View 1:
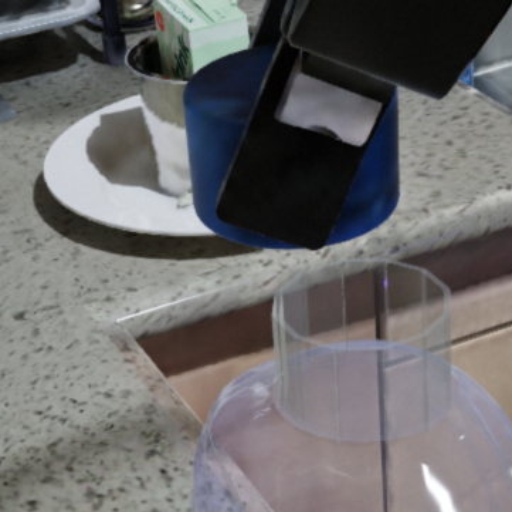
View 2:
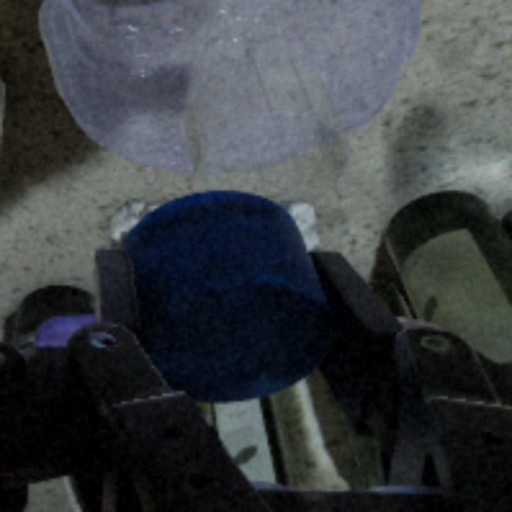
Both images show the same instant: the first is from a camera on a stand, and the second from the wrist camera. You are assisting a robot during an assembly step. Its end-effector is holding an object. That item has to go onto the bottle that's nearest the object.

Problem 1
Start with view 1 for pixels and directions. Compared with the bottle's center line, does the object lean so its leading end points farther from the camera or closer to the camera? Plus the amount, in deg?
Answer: 2 deg farther
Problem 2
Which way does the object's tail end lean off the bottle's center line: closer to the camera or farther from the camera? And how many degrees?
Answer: 2 deg closer
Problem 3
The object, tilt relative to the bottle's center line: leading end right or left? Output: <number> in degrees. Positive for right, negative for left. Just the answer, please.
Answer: 0
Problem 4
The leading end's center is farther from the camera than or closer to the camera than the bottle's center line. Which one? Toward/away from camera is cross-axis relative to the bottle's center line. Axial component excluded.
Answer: farther
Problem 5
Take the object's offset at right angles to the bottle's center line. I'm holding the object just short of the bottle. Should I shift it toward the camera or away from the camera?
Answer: I should shift it toward the camera.
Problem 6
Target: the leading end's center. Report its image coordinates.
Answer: [296, 202]
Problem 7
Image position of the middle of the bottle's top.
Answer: [360, 302]
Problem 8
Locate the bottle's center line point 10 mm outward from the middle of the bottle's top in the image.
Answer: [358, 258]
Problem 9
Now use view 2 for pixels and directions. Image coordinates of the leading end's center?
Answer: [208, 252]
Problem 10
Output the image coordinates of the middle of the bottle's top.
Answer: [273, 170]
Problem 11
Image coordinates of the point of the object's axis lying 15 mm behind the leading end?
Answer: [220, 305]
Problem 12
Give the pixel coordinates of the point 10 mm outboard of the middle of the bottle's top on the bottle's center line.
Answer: [282, 200]
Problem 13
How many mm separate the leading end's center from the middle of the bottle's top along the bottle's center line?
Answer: 14.9 mm
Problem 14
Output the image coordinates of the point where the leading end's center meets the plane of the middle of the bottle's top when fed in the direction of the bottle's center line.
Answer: [199, 206]
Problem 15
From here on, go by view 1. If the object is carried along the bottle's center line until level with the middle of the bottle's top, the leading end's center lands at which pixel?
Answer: [300, 265]
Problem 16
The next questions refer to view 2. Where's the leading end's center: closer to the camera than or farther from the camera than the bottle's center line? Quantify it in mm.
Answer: 6.3 mm farther
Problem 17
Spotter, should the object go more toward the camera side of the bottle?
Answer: Yes
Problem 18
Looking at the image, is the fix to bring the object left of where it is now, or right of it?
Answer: The fix is to bring it right.
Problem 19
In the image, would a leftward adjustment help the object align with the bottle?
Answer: No
